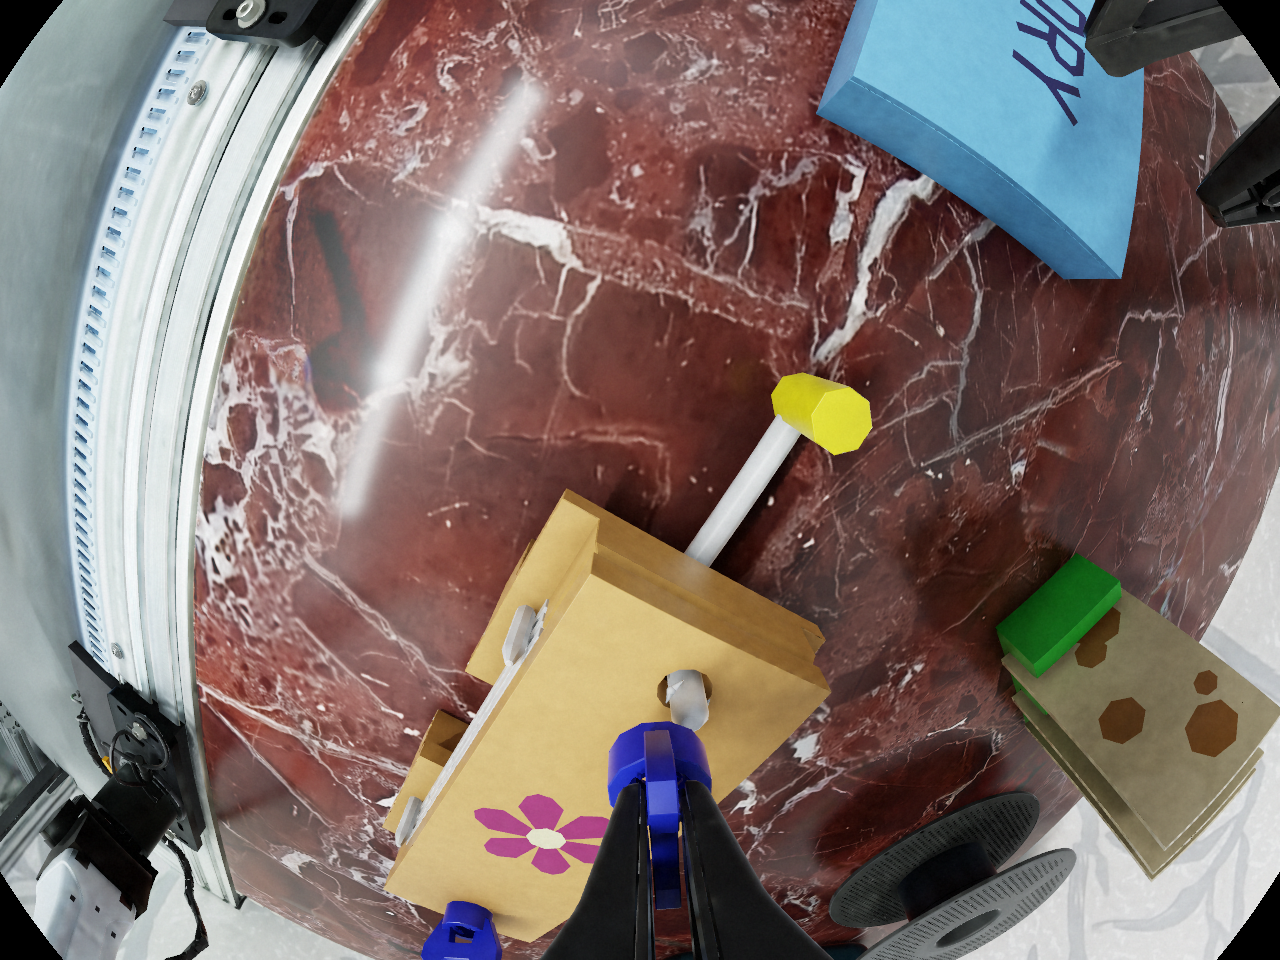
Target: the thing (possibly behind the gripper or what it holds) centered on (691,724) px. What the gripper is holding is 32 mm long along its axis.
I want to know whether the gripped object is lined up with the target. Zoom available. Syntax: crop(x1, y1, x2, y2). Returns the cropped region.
crop(530, 670, 760, 900)
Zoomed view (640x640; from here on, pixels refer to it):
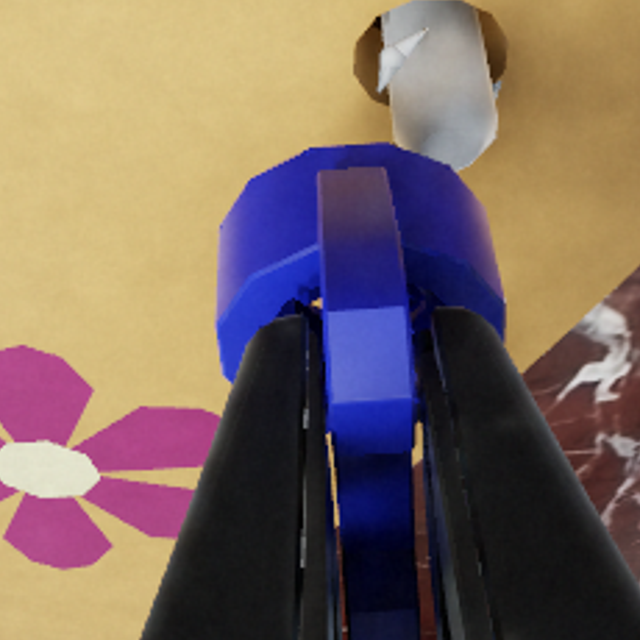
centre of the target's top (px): (449, 152)
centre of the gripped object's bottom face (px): (353, 240)
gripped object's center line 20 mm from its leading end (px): (368, 419)
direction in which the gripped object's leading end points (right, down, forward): [-0.02, -0.18, 0.98]
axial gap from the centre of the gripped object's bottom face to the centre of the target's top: 10.1 mm
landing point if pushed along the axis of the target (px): (348, 156)
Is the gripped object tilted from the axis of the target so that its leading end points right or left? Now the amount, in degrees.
1° left
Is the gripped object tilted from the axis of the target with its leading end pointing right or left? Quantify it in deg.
1° left
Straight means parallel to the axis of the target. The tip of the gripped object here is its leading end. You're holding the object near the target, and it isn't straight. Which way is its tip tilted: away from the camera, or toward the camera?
away
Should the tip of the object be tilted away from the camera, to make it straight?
No
